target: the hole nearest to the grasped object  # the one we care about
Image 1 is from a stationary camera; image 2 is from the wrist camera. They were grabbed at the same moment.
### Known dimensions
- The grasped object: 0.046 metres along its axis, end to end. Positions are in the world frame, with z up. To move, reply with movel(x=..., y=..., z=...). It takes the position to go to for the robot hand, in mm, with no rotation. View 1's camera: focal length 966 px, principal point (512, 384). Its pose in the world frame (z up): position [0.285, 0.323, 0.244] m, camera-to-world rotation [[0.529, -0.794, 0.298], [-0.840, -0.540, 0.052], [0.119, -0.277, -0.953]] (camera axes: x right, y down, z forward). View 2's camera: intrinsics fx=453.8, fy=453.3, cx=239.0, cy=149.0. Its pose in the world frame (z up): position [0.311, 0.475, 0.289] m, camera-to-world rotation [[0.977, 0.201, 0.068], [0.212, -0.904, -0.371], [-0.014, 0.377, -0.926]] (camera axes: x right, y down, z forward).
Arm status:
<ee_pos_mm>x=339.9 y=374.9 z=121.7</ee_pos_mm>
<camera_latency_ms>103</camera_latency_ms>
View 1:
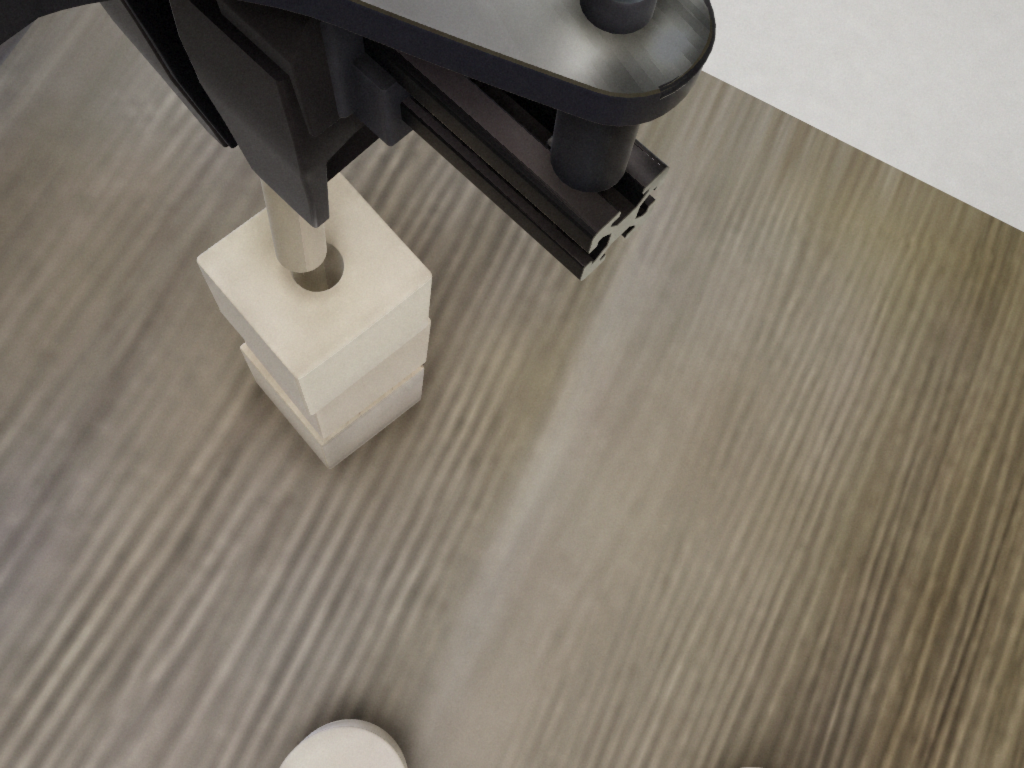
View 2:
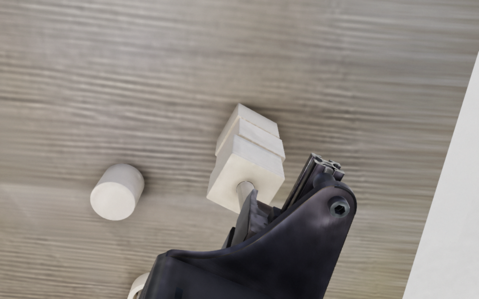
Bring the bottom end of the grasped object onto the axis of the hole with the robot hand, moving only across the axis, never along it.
movel(x=340.6, y=372.5, z=121.7)
